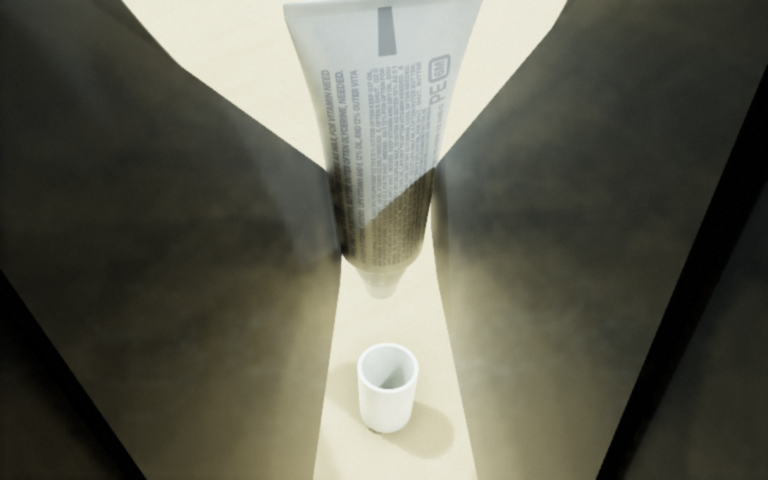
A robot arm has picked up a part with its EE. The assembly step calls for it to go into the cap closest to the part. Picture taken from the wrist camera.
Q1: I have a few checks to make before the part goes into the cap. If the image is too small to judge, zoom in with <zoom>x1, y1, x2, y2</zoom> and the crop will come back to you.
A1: <zoom>210, 90, 570, 450</zoom>
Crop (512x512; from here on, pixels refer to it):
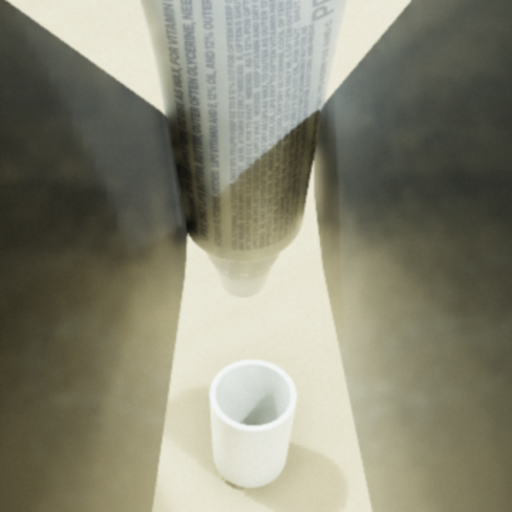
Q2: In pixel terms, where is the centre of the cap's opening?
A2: [253, 393]
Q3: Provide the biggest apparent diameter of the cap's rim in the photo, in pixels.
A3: 75 px
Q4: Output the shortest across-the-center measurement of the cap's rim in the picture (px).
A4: 61 px
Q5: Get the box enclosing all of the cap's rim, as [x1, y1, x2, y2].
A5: [216, 364, 290, 425]
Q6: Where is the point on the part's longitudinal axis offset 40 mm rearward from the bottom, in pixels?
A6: [246, 74]
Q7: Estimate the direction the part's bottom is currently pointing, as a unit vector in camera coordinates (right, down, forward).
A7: [-0.01, 0.61, 0.79]
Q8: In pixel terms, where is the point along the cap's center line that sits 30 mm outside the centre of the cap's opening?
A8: [262, 269]
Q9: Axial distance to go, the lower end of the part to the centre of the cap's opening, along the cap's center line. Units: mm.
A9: 30.7 mm
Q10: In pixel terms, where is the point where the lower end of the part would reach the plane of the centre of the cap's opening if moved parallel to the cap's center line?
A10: [236, 407]
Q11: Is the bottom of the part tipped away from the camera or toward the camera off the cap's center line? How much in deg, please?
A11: away, 12°
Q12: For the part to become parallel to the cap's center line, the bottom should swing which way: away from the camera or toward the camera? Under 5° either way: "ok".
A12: toward
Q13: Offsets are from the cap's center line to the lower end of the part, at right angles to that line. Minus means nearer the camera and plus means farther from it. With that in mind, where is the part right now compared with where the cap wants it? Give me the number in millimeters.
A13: -3.0 mm
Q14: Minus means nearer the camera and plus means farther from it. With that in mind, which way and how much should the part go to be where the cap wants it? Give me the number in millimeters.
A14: +3.0 mm
